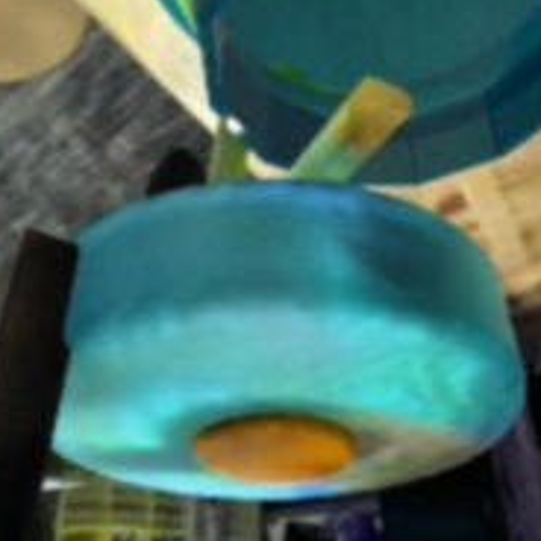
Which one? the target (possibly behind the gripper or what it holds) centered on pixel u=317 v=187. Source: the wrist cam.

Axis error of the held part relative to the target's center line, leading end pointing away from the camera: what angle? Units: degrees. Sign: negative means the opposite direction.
8
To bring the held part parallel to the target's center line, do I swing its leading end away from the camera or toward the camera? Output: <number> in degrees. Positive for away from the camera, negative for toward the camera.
-8
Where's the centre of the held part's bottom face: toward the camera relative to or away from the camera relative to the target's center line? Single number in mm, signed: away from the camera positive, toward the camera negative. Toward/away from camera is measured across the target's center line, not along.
-2
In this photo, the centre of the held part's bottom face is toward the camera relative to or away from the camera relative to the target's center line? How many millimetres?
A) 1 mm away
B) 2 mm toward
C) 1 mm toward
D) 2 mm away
B
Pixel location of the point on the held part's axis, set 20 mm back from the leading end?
(276, 457)
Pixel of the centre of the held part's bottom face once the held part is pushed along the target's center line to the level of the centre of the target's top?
(269, 183)
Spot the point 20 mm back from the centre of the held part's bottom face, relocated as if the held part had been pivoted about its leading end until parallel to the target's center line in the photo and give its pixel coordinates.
(277, 462)
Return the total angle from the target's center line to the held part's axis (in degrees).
8°
